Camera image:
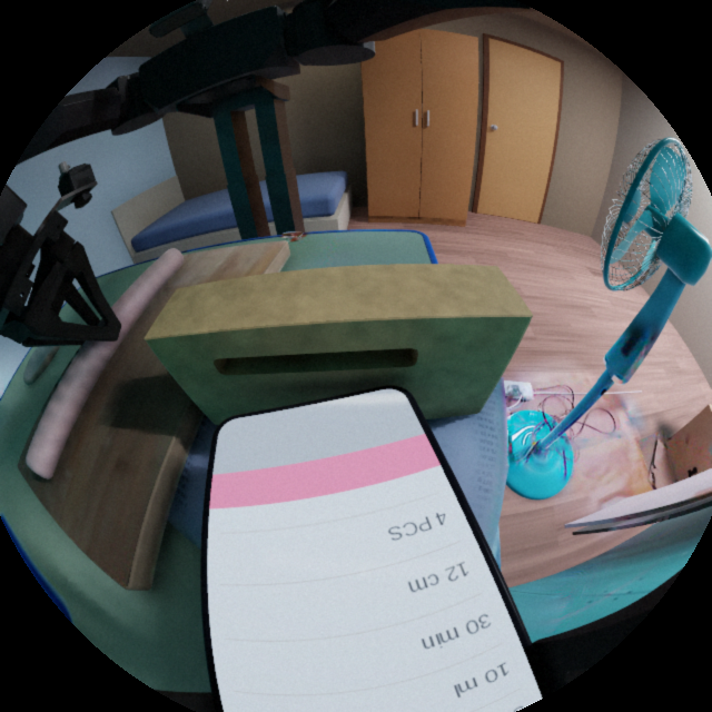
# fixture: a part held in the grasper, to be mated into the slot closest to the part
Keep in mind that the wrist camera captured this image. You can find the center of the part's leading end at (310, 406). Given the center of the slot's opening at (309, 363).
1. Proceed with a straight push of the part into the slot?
No. Tilt the part's rear end 8° left and 14° to the far side, pivoting on its leading end. Shift the part 1.7 mm left and 14.1 mm to the near side. Then guide it straight in.
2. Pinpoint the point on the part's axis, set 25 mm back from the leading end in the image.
(318, 461)
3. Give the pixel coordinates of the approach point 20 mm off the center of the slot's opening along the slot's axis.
(305, 412)
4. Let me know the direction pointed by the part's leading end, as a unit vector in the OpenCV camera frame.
[-0.21, -0.58, 0.79]
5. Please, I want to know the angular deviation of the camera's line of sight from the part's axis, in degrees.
46°
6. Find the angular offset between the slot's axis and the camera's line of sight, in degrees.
51°
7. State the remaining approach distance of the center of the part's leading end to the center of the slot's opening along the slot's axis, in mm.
9.5 mm
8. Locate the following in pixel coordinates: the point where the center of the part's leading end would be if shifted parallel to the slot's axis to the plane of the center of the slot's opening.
(312, 385)
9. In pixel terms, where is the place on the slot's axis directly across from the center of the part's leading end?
(307, 384)
